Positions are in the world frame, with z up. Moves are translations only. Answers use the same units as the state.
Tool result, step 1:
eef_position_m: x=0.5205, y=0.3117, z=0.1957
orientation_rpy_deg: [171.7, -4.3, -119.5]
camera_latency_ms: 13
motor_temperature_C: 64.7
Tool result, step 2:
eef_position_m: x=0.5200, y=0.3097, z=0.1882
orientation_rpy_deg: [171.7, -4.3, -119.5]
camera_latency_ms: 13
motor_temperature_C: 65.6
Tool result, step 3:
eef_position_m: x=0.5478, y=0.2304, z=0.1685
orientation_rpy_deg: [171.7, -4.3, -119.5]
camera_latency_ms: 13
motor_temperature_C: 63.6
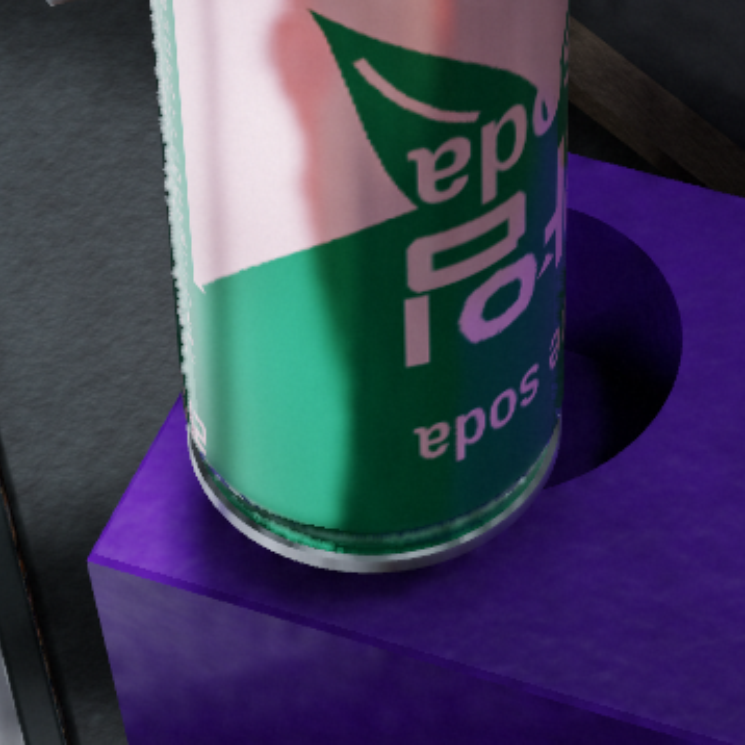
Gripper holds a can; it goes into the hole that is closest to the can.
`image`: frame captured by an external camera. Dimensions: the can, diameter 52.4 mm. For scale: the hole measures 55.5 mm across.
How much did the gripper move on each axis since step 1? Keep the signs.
x=0.0273, y=-0.0813, z=-0.0272
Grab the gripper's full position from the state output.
x=0.5478, y=0.2304, z=0.1685
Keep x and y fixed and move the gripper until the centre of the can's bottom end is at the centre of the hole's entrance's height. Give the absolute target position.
x=0.5478, y=0.2304, z=0.1576
